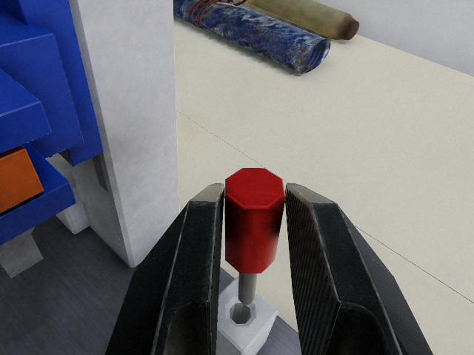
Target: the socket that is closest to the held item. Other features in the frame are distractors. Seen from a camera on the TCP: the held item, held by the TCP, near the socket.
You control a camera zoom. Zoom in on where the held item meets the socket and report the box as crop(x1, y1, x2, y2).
crop(170, 225, 300, 355)
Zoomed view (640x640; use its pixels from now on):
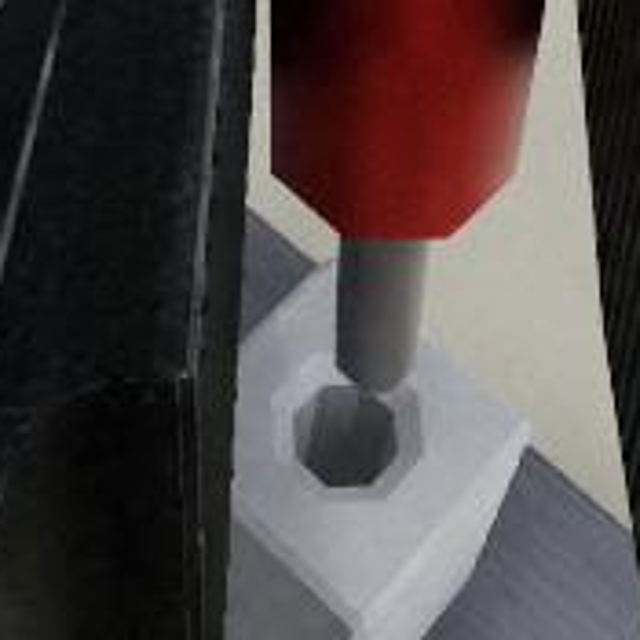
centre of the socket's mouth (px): (347, 424)
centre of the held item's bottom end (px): (372, 381)
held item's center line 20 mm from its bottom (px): (382, 247)
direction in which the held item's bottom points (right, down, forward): [-0.02, 0.72, 0.69]
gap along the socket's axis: 17.9 mm
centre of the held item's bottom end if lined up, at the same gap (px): (371, 327)
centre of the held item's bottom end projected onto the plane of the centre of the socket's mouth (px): (347, 476)

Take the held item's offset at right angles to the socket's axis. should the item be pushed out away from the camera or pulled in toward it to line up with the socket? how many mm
pushed out away from the camera, 4.3 mm

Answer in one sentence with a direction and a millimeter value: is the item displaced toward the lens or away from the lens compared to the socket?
It is displaced 4.3 mm toward the lens.

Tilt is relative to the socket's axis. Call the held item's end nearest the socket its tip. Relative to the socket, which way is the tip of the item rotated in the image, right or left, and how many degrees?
Right, 5 degrees

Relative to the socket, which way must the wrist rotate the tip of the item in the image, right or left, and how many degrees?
Left, 5 degrees
